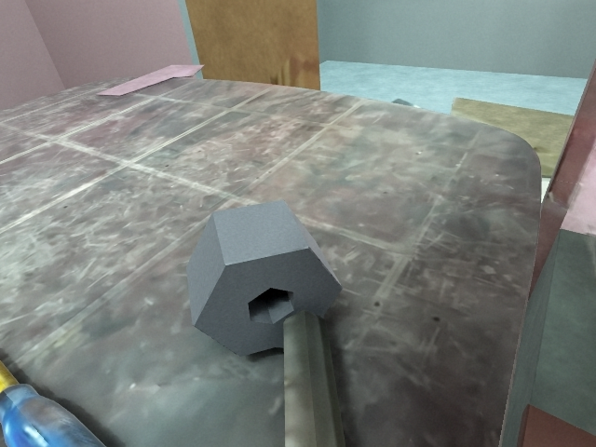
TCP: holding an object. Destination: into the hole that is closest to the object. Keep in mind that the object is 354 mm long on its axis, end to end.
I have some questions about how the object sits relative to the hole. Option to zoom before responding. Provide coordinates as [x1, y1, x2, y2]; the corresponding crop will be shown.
[200, 217, 430, 447]
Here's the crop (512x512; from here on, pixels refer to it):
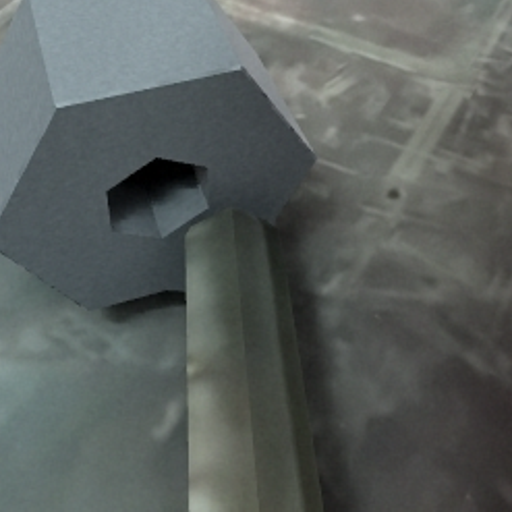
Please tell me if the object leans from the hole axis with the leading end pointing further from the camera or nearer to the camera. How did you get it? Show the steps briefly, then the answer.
If it were straight, the object would be seen about 54° from end-on
It's seen about 43° from end-on
Its tail end leans 54 - 43 = 11° nearer to the camera, so its leading end points further from the camera
Answer: further
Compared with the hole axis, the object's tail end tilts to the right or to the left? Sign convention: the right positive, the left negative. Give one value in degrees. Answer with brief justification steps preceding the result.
Leading end at (231, 243)
30 mm back along its center line: (242, 362)
If it were straight, that would be at (284, 369)
The difference has a component of 37.1 px to the left
At about 5.58 px/mm, that's 37.1 / 5.58 = 6.6 mm
Its tail end leans asin(6.6 / 30) = 13° that way, so its leading end points to the right
Answer: -13
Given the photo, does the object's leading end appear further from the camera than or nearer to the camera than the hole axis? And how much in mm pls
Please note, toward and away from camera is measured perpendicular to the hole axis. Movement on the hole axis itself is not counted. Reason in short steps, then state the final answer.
Leading end at (231, 243), hole at (159, 199)
Gap along the axis ≈ 3.2 mm
Pushed straight in, it lands at (227, 231)
Its miss has a component of 55.1 px further from the camera
Scale that way ≈ 3.13 px/mm
Offset = 55.1 / 3.13 = 17.6 mm
Answer: further, 17.6 mm
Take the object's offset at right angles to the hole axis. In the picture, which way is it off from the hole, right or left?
right
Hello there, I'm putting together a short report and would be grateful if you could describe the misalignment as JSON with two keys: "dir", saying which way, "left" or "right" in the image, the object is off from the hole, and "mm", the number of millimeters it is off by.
{"dir": "right", "mm": 10.6}
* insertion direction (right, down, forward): [-0.31, -0.55, 0.78]
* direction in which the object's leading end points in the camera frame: [-0.05, -0.46, 0.88]
